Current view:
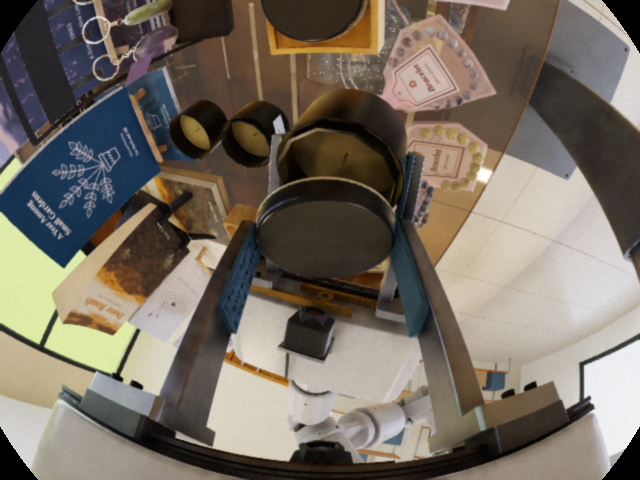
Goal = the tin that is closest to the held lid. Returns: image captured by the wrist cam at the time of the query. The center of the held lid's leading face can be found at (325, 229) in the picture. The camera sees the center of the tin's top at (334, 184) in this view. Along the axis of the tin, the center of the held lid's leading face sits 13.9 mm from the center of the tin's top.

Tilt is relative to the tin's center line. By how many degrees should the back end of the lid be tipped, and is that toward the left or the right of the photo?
15°, toward the left.
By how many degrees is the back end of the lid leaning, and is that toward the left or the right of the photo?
15°, toward the right.
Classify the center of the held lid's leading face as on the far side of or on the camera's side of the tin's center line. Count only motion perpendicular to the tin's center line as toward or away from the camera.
far side
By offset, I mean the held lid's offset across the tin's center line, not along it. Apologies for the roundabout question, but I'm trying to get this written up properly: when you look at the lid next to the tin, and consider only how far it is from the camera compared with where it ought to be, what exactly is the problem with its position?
It's too far from the camera
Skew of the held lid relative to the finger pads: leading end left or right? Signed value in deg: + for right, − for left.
0
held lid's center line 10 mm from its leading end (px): (325, 246)
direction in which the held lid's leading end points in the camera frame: [0.03, -0.81, 0.58]
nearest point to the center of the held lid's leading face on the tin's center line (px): (326, 204)
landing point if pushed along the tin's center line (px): (333, 209)
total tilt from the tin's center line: 15°
